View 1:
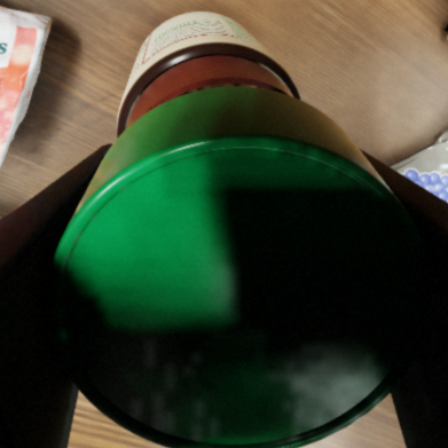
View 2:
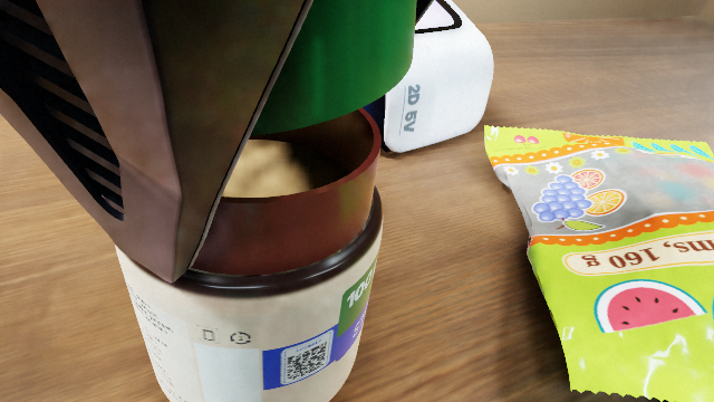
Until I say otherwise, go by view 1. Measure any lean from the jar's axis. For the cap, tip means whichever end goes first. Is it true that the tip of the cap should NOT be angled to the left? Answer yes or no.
no

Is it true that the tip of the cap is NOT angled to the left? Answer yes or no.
yes

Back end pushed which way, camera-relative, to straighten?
Away from the camera.

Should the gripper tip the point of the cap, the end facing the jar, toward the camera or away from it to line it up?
Toward the camera
